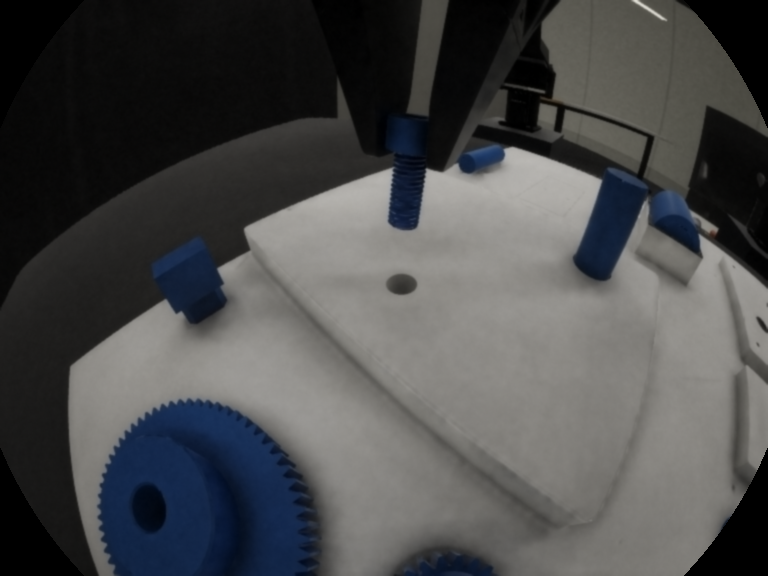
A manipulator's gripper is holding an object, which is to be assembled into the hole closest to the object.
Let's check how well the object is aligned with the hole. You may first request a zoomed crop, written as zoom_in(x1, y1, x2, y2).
zoom_in(270, 50, 530, 310)
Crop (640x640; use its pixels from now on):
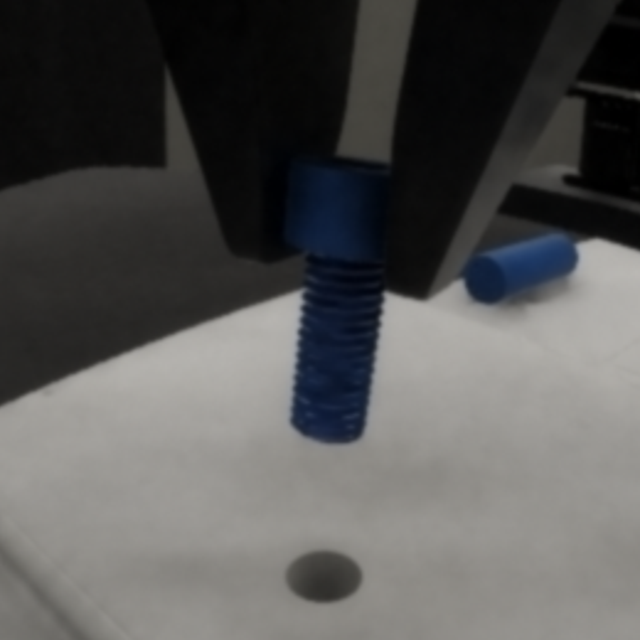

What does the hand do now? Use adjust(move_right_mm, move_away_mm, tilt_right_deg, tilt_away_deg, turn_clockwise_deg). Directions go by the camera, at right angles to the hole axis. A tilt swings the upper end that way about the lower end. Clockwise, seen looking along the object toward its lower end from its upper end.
adjust(-0.4, -4.8, -6, -2, 0)
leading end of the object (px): [327, 427]
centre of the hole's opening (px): [323, 574]
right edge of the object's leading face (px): [365, 431]
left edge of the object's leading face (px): [289, 423]
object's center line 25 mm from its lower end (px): [354, 198]
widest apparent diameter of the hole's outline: 75 px
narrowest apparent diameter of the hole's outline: 50 px
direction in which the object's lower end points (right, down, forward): [-0.07, 0.76, 0.65]
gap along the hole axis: 17.2 mm
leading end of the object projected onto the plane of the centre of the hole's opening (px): [327, 548]
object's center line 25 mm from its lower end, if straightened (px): [325, 198]
